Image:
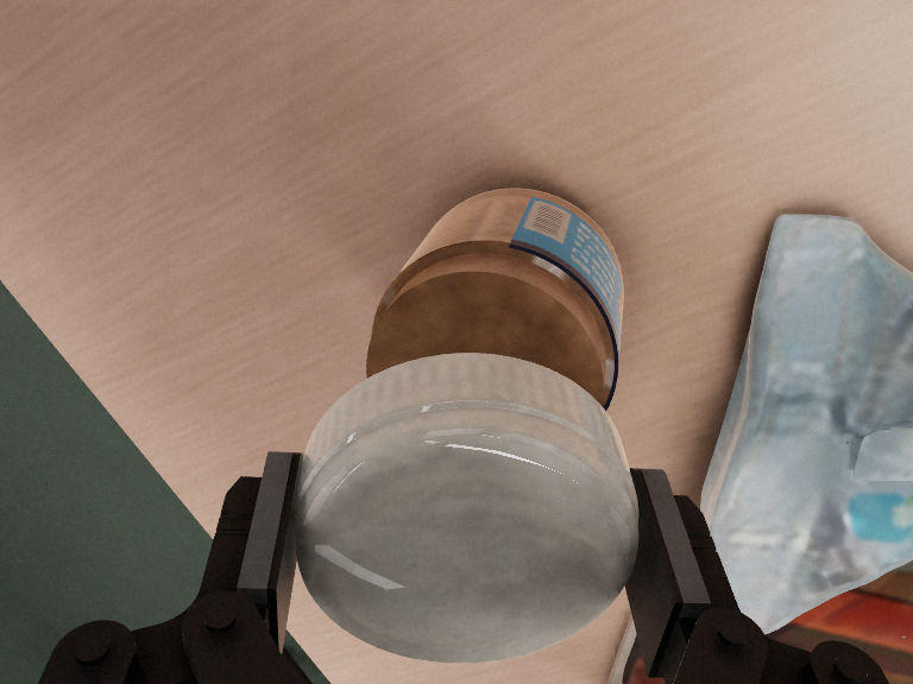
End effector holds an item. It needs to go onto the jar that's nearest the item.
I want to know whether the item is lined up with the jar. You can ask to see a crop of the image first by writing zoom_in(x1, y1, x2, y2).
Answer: zoom_in(250, 80, 810, 640)
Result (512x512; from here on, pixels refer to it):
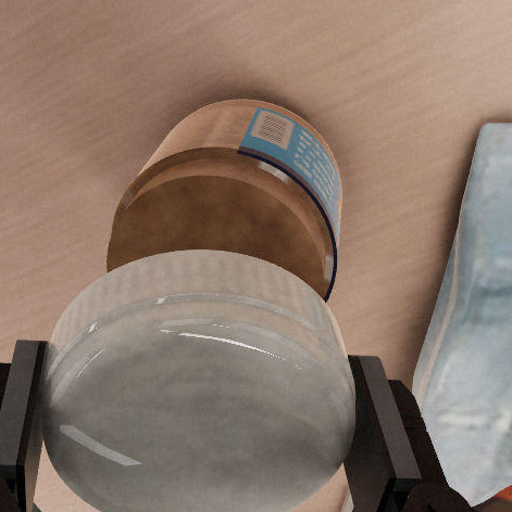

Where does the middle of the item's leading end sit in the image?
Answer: [196, 366]

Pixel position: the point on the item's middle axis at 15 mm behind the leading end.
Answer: [198, 414]

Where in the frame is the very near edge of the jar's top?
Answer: [246, 181]

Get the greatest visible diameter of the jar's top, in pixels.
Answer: 220

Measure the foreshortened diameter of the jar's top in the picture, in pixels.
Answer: 189

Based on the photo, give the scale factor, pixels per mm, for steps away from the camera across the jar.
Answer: 3.1

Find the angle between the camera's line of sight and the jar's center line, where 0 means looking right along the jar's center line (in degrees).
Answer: 31

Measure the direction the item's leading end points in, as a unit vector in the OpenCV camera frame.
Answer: [-0.03, -0.58, 0.82]

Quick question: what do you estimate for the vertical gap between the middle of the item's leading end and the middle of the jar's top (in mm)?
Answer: 37.6

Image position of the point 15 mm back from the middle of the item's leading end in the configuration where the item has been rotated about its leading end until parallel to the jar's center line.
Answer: [182, 405]

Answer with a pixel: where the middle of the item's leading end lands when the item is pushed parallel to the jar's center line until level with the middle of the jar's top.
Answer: [222, 289]

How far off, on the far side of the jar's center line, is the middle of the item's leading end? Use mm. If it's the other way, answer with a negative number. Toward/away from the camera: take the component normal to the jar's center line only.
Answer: 2.4

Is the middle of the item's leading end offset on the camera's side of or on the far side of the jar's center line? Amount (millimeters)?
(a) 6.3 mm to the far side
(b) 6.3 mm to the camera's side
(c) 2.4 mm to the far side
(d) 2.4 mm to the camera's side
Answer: c

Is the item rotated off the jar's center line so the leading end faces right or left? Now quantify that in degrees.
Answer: 16° left

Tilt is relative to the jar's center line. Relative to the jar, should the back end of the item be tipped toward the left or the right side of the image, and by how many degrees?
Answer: Toward the left side, 16 degrees

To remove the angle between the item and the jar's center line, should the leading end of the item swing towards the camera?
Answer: no

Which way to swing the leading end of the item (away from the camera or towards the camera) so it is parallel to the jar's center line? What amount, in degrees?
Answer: 5° away
